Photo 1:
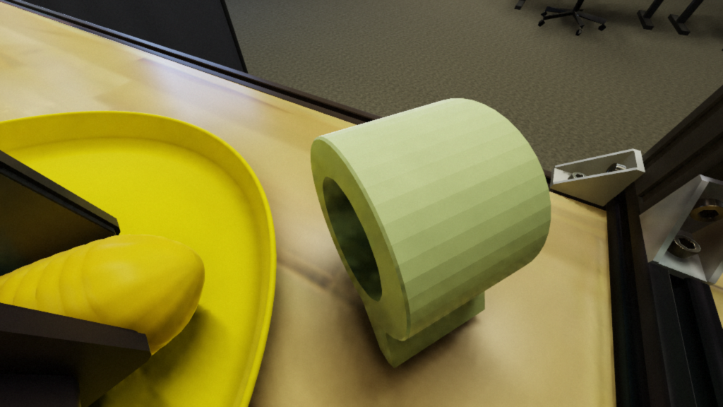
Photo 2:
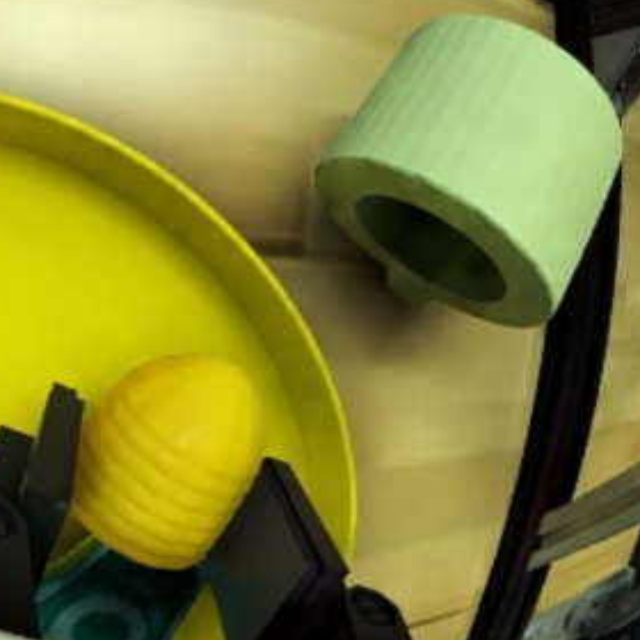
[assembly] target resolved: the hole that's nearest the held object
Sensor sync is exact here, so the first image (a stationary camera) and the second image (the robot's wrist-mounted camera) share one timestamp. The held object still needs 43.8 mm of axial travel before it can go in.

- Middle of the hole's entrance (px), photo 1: [348, 238]
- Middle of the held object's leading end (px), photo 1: [198, 259]
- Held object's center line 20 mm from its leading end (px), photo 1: [133, 293]
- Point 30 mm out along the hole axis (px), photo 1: [247, 283]
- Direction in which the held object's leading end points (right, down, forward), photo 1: [0.86, -0.48, 0.19]
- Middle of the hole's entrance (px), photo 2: [429, 251]
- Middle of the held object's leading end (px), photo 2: [236, 363]
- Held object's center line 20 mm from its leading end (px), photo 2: [183, 434]
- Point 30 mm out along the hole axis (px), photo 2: [356, 366]
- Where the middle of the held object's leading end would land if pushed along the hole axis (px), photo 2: [350, 196]
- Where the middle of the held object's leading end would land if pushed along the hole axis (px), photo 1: [325, 209]
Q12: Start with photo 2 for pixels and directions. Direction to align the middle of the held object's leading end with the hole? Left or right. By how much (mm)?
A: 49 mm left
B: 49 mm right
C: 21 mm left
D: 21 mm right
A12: D
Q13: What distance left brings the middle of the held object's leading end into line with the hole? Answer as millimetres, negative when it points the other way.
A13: -21
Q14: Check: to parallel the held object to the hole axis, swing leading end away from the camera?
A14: Yes
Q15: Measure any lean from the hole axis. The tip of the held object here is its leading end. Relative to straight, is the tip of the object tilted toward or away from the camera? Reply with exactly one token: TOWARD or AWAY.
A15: TOWARD
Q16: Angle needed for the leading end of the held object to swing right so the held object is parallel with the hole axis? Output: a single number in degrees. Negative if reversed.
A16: -2
